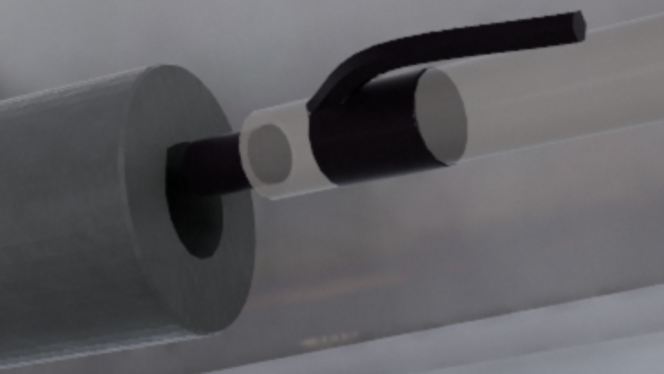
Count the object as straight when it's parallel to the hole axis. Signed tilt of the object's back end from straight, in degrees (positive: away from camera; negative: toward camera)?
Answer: -11°
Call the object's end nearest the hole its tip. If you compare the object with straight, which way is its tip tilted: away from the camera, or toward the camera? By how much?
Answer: Away from the camera, 11 degrees
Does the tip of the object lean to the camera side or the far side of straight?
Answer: It leans to the far side, by 11°.
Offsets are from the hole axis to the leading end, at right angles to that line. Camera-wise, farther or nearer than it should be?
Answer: Nearer
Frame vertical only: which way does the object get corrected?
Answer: Toward the bottom
